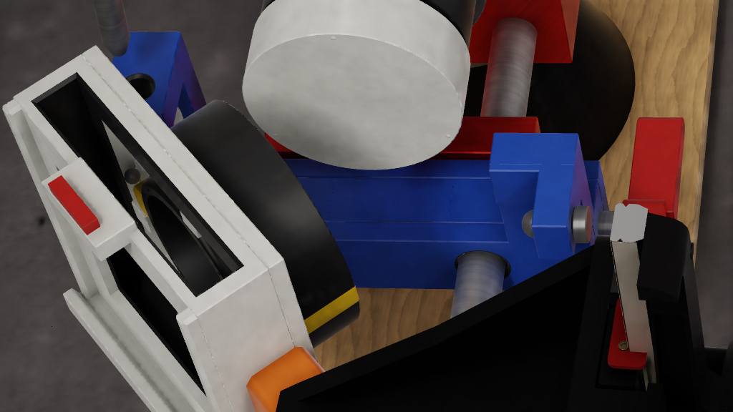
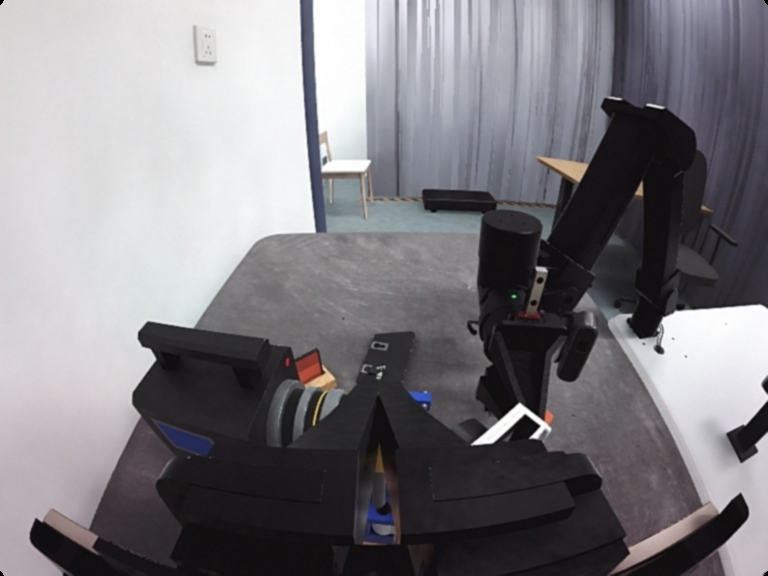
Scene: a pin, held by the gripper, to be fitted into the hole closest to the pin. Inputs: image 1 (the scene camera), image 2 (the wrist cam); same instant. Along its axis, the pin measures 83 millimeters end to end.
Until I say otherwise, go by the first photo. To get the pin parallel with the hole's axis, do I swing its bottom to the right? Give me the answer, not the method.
Yes

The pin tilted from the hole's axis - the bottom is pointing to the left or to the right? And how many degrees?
5 degrees left

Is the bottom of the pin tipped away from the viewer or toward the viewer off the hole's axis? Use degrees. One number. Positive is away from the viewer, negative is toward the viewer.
3

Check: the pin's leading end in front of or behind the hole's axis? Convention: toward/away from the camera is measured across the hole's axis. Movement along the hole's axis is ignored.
Behind

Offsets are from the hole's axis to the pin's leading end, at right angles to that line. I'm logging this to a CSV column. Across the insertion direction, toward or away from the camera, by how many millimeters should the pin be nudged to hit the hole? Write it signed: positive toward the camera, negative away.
3.0

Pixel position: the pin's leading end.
[118, 50]

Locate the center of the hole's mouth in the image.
[136, 88]

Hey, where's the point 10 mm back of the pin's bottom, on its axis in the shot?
[112, 24]

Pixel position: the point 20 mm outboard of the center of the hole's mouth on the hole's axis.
[117, 36]

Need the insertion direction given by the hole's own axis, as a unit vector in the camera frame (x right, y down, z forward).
[0.17, 0.59, 0.79]

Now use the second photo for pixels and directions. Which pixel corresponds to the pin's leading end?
[378, 505]

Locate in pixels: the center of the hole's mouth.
[383, 508]

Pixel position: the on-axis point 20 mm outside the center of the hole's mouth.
[383, 497]

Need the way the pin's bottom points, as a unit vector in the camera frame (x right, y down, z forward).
[-0.01, 0.88, 0.47]

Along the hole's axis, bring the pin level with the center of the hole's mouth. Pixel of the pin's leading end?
[379, 511]

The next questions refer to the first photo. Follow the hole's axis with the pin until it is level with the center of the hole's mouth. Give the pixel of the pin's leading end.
[130, 81]

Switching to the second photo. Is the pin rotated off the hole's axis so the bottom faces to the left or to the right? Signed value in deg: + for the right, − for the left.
-1

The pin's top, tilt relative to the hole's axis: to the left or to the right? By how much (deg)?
1 degree right

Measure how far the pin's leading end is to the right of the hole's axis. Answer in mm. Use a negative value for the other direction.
-2.6

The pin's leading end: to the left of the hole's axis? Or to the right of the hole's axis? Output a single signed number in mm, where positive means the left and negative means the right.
2.6
